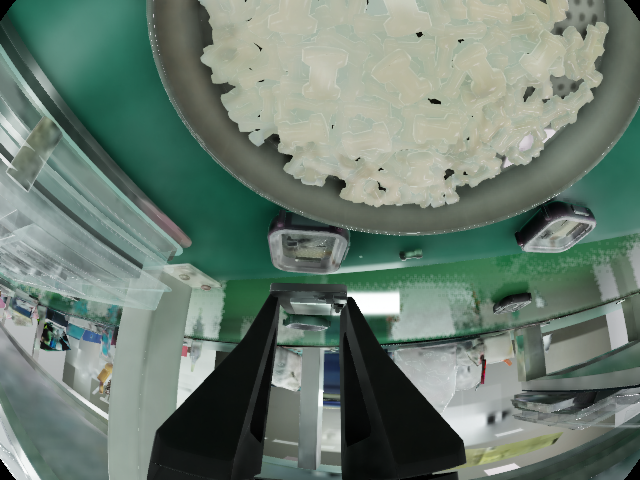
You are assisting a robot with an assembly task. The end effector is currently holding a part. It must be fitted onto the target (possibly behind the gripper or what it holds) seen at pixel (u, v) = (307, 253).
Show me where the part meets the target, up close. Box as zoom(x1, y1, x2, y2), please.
zoom(250, 160, 410, 320)
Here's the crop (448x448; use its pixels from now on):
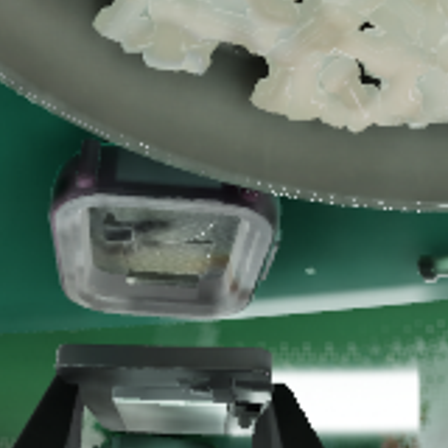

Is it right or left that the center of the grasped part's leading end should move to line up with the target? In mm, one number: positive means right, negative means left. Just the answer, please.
-4

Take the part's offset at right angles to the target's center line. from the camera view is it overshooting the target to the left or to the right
to the right
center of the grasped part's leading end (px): (176, 386)
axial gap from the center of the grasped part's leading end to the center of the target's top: 22 mm
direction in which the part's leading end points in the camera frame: [0.05, -0.88, 0.48]

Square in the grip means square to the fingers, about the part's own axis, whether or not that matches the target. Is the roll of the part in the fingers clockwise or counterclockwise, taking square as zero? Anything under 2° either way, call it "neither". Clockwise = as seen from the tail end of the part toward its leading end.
counterclockwise
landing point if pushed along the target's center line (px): (182, 255)

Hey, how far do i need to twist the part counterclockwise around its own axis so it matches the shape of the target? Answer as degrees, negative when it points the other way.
-10
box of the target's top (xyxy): [69, 197, 257, 307]
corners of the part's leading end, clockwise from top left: (52, 341), (273, 346), (269, 417), (107, 413)
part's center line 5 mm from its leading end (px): (174, 417)
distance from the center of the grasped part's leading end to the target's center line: 4 mm
